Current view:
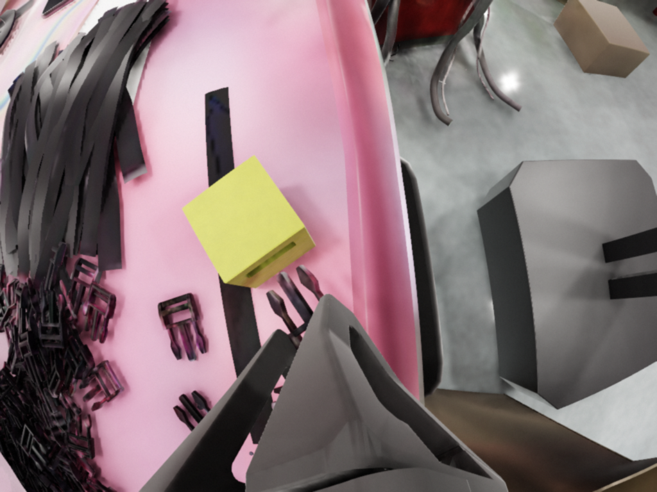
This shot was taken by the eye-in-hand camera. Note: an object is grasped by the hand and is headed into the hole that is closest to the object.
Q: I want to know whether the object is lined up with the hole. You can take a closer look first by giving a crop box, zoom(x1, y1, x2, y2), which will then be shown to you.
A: zoom(180, 190, 340, 350)
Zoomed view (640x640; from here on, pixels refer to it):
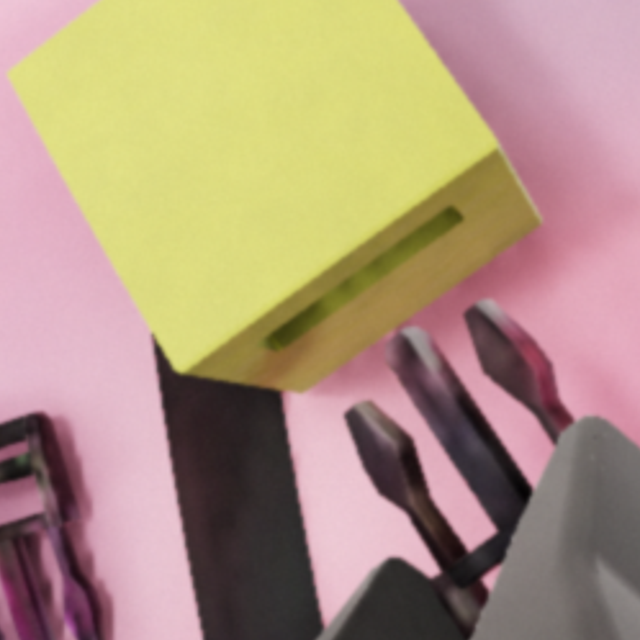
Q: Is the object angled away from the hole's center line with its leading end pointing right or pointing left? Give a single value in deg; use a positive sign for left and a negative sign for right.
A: -1
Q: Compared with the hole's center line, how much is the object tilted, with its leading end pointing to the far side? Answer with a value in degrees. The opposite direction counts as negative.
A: 3
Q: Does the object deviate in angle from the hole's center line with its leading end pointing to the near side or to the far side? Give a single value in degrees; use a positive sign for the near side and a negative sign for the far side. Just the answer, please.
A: -3
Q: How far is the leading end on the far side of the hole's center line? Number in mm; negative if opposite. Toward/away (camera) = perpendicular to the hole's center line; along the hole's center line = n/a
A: -13.1
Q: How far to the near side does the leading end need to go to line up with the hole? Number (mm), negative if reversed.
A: -13.1
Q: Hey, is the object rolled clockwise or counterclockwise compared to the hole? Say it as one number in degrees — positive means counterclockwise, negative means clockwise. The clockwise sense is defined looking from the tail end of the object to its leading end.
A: 21
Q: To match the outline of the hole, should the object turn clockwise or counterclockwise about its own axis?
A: clockwise
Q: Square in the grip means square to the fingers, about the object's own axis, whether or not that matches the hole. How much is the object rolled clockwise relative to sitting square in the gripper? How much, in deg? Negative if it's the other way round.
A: -2
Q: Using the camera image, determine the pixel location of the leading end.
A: [400, 336]
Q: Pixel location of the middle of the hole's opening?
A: [361, 280]
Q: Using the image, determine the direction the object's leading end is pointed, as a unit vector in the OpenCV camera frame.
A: [-0.56, -0.79, 0.24]
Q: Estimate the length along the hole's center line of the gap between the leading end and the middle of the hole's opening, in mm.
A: 9.7 mm
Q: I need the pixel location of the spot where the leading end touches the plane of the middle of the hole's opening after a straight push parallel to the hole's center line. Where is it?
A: [344, 252]
